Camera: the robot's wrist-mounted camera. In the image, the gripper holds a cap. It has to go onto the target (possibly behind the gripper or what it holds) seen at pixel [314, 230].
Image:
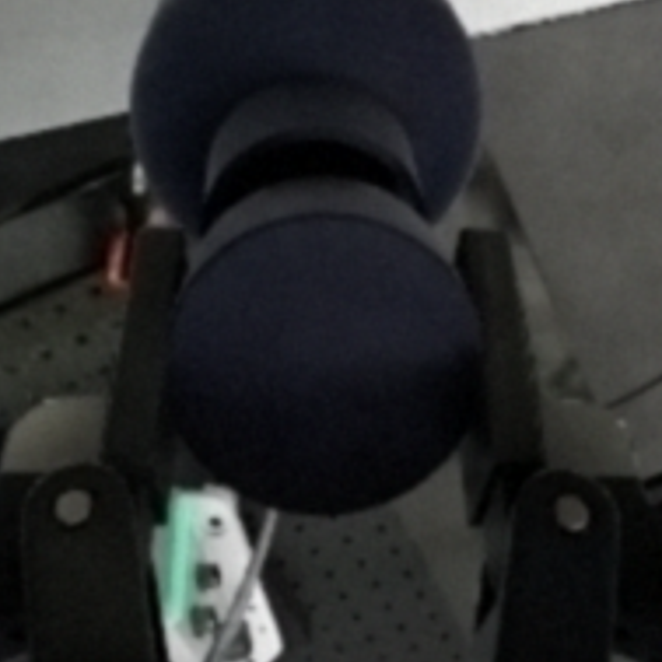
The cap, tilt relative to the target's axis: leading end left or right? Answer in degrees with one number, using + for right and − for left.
0
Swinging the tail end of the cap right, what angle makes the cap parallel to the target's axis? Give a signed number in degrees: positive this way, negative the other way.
0
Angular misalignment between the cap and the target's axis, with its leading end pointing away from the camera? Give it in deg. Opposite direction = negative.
16
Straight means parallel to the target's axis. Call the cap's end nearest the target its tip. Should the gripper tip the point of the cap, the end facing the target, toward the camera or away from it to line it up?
Toward the camera
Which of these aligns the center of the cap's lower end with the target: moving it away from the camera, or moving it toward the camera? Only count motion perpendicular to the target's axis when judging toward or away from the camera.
Toward
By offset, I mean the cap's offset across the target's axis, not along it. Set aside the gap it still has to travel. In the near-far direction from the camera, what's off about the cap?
It's too far from the camera.
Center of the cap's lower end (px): [320, 306]
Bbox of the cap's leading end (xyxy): [185, 175, 455, 431]
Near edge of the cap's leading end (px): [311, 173]
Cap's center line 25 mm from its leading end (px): [323, 367]
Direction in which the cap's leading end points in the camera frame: [-0.03, -0.21, 0.98]
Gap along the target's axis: 9.4 mm
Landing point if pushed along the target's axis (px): [318, 274]
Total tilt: 16°
